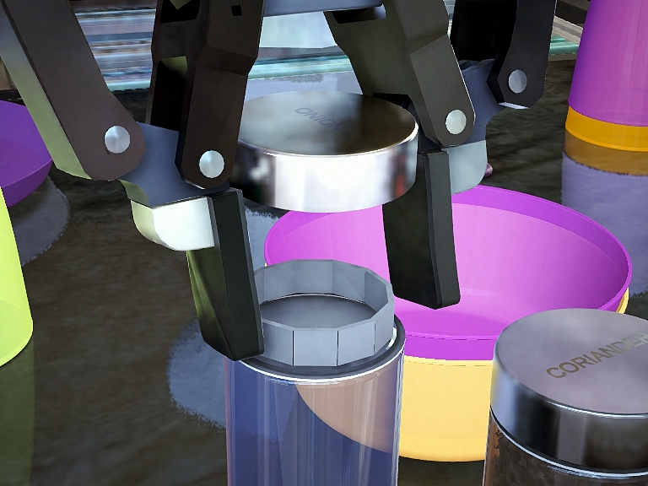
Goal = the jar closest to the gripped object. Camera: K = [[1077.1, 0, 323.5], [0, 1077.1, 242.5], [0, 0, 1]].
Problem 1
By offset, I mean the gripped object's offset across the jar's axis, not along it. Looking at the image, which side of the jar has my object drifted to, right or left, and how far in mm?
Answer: Right, 0.6 mm
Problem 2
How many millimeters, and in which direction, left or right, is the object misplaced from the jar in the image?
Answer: 0.6 mm, right
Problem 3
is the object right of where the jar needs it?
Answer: yes
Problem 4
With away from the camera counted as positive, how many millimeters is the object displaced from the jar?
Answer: 3.6 mm
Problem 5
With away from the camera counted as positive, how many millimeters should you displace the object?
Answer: -3.6 mm
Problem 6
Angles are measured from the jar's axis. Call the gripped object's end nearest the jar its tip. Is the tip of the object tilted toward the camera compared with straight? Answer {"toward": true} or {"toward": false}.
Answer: {"toward": false}
